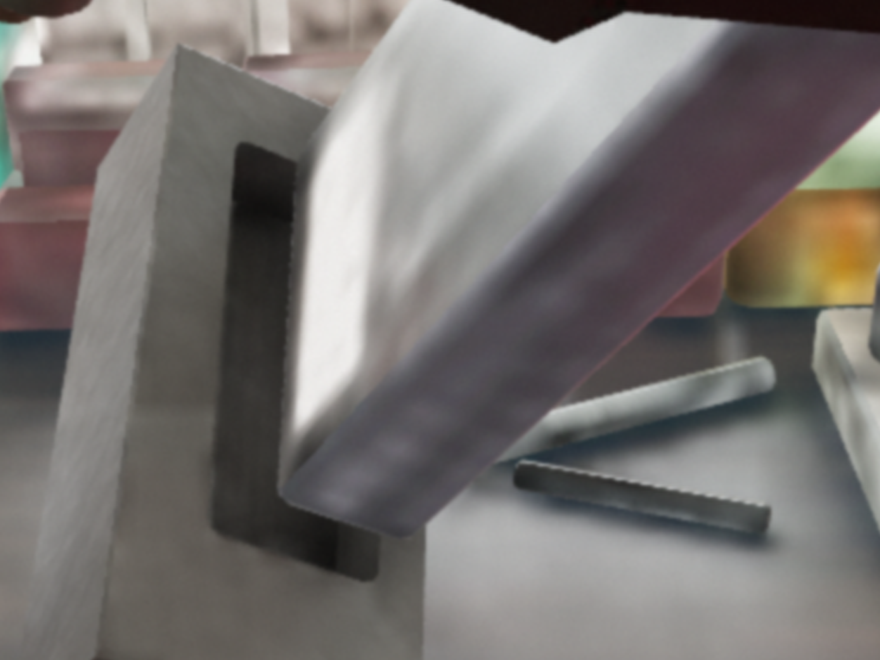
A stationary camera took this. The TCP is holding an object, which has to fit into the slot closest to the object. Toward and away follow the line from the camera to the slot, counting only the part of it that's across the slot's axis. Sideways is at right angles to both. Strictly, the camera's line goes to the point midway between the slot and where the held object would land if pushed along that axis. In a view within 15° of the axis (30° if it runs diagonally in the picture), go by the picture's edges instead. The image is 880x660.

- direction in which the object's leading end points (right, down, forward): [-0.43, 0.46, 0.78]
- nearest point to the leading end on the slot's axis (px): (311,340)
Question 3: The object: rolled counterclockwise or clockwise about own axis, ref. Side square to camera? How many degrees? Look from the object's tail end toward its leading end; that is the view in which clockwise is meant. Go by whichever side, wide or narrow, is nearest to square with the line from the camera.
counterclockwise, 29°
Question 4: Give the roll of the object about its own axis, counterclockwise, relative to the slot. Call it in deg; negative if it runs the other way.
0
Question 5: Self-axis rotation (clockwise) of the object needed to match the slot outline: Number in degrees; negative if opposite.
0
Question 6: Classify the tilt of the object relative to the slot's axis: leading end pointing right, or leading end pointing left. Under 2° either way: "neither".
neither
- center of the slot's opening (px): (303,349)
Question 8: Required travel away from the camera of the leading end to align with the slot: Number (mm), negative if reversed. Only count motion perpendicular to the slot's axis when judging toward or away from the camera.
-3
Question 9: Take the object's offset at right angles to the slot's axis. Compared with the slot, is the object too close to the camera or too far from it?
Too far
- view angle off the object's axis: 45°
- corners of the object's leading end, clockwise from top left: (293,158), (414,206), (403,549), (264,504)
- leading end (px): (345,343)
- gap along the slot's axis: 2 mm
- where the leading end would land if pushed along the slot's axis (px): (336,353)
